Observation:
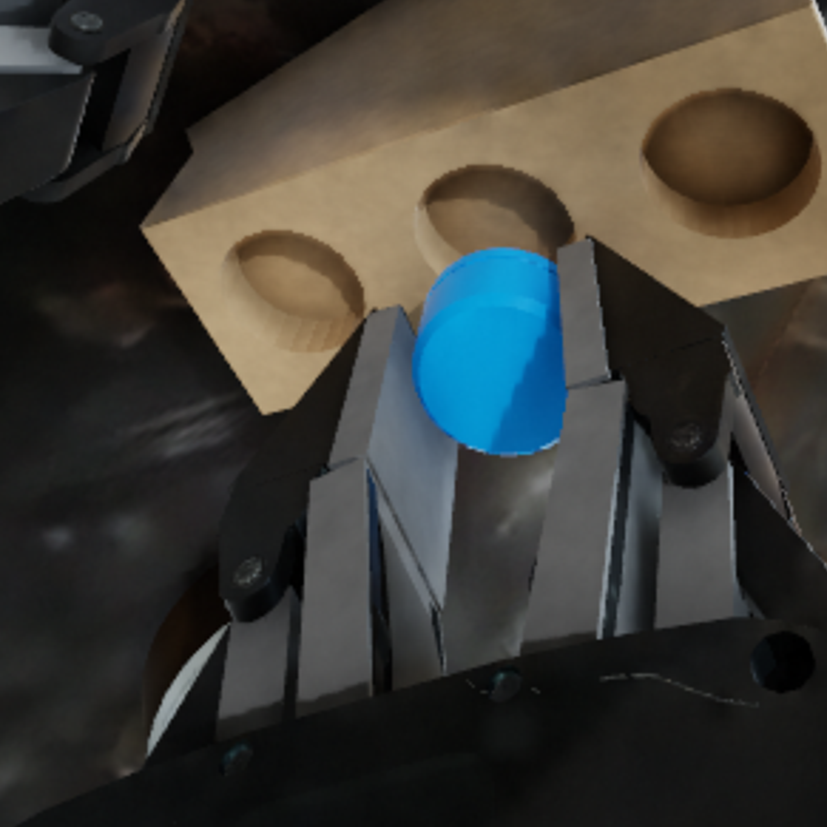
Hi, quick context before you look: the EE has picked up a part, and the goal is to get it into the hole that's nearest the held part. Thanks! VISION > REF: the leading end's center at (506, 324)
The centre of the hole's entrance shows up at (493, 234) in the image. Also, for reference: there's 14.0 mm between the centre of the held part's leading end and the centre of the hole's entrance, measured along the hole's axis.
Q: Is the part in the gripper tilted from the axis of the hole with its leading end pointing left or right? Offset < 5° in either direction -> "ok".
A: ok

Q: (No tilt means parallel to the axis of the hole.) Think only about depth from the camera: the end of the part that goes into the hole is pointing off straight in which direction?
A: Away from the camera

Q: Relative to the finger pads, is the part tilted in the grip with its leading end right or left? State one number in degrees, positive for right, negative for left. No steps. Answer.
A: 2

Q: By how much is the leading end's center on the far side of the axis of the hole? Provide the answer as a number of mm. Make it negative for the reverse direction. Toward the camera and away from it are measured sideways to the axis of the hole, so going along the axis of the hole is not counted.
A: 7
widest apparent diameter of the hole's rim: 164 px
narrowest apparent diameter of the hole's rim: 131 px
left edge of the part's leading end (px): (423, 306)
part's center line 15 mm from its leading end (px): (501, 379)
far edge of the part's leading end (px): (493, 398)
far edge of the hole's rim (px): (481, 297)
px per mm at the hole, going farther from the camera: 4.3
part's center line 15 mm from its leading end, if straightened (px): (495, 391)
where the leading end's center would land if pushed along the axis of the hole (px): (516, 270)
